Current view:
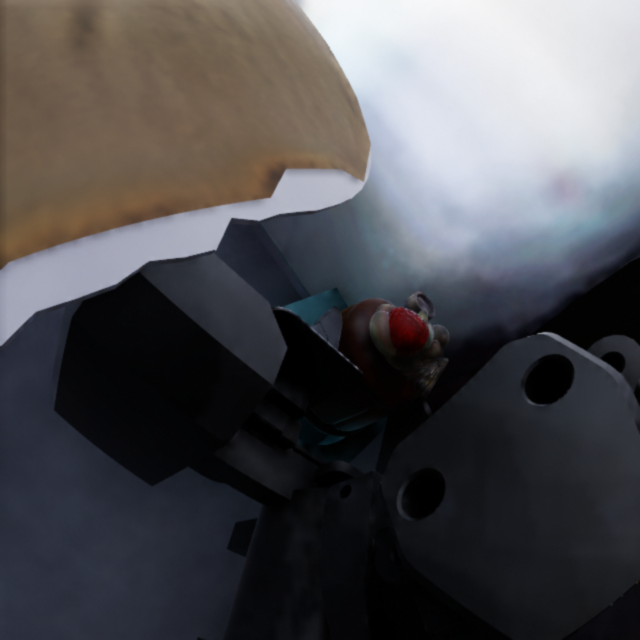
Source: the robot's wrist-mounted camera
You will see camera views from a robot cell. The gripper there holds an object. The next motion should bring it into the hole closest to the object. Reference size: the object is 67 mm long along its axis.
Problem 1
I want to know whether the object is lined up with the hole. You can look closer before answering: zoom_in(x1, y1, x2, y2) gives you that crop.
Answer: zoom_in(180, 250, 500, 570)
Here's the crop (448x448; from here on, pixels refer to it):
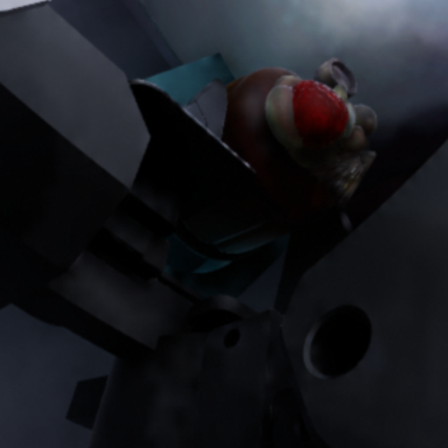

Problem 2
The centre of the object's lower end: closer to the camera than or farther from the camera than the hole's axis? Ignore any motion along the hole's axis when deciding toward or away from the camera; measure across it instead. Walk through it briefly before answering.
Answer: Leading end at x=213, y=181, hole at x=193, y=188
Gap along the axis ≈ 4.3 mm
Pushed straight in, it lands at x=207, y=184
Its miss has a component of 13.9 px farther from the camera
Scale that way ≈ 1.98 px/mm
Offset = 13.9 / 1.98 = 7.0 mm
Answer: Farther

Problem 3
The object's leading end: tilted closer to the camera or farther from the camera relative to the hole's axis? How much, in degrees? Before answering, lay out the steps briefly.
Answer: If it were straight, the object would be seen about 42° from end-on
It's seen about 46° from end-on
Its tail end leans 46 - 42 = 4° farther from the camera, so its leading end points closer to the camera
Answer: 4° closer

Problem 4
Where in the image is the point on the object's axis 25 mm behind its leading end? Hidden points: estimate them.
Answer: x=260, y=159

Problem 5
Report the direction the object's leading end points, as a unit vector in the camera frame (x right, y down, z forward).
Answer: [-0.63, 0.43, 0.65]

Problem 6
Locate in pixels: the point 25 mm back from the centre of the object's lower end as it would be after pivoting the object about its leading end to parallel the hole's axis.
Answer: x=257, y=160

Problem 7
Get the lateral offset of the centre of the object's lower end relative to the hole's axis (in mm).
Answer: 7.0

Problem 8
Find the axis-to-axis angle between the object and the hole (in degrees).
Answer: 4
